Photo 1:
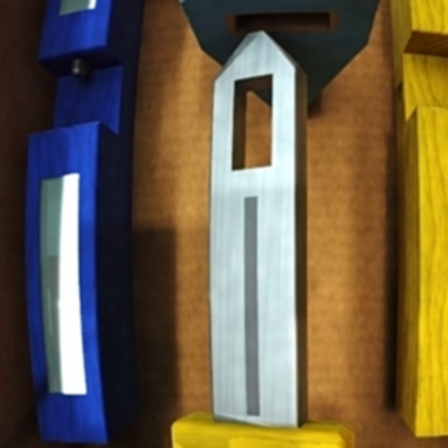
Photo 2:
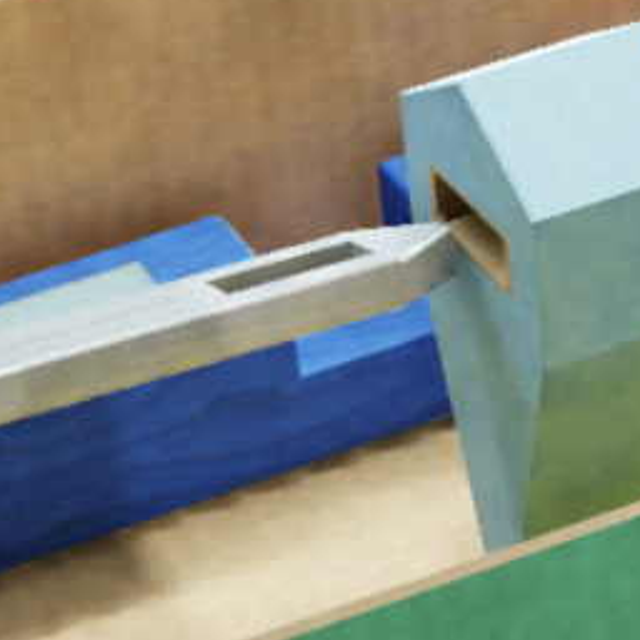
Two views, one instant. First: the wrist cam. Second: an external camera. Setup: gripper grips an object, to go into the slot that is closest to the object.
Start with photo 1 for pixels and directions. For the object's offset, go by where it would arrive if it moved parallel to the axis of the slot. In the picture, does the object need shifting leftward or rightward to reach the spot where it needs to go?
It needs shifting rightward.
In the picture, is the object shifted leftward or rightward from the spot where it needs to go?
It's shifted leftward.
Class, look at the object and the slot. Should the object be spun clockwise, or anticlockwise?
clockwise
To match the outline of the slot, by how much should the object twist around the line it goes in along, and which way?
Clockwise, 17.0°.
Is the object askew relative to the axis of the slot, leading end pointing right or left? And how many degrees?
Right, 0.7°
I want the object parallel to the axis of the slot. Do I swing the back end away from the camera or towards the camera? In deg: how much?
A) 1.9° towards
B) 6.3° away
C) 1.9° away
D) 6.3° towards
C
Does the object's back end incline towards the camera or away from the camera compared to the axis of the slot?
Towards
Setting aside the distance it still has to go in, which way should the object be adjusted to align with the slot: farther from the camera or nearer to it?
Nearer
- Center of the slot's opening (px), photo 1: (281, 22)
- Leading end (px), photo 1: (260, 36)
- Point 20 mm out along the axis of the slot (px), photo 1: (281, 101)
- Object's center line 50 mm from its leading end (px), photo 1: (257, 246)
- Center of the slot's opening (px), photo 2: (470, 229)
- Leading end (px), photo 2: (450, 247)
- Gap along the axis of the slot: 0.9 mm
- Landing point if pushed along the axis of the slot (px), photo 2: (457, 245)
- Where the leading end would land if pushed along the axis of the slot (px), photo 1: (260, 33)
